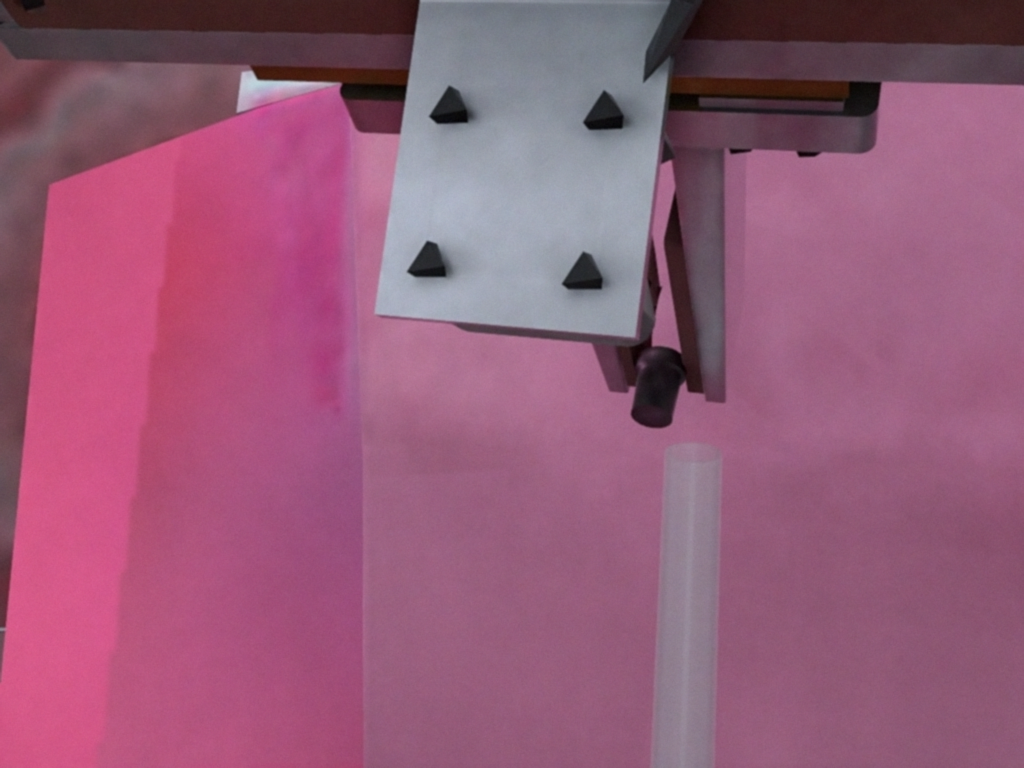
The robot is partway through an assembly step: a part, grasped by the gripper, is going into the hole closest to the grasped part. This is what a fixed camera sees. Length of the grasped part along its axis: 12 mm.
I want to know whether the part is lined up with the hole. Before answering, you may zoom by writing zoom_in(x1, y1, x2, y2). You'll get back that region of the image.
zoom_in(520, 270, 770, 520)
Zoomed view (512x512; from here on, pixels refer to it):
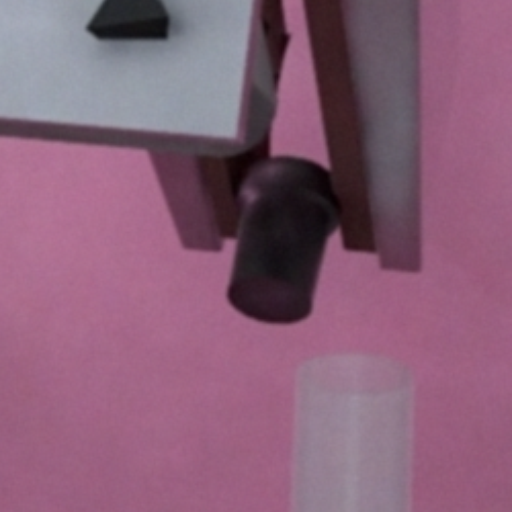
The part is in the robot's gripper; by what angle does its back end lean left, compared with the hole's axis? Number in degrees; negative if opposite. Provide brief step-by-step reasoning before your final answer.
Leading end at [269, 300]
10 mm back along its center line: [290, 199]
If it were straight, that would be at [275, 187]
The difference has a component of 15.6 px right
At about 12.3 px/mm, that's 15.6 / 12.3 = 1.3 mm
Its back end leans asin(1.3 / 10) = 7° that way, so its leading end points left
Answer: -7
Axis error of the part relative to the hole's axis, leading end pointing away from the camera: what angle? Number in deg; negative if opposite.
-10
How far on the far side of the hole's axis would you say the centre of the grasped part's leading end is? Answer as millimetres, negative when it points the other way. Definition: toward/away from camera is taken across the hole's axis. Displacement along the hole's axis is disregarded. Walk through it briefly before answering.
Leading end at [269, 300], hole at [355, 375]
Gap along the axis ≈ 3.5 mm
Pushed straight in, it lands at [267, 341]
Its miss has a component of 30.0 px towards the camera
Scale that way ≈ 4.43 px/mm
Offset = 30.0 / 4.43 = 6.8 mm
Answer: -6.8
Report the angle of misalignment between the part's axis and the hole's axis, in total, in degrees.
12
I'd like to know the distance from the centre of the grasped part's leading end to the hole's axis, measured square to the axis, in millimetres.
9.8
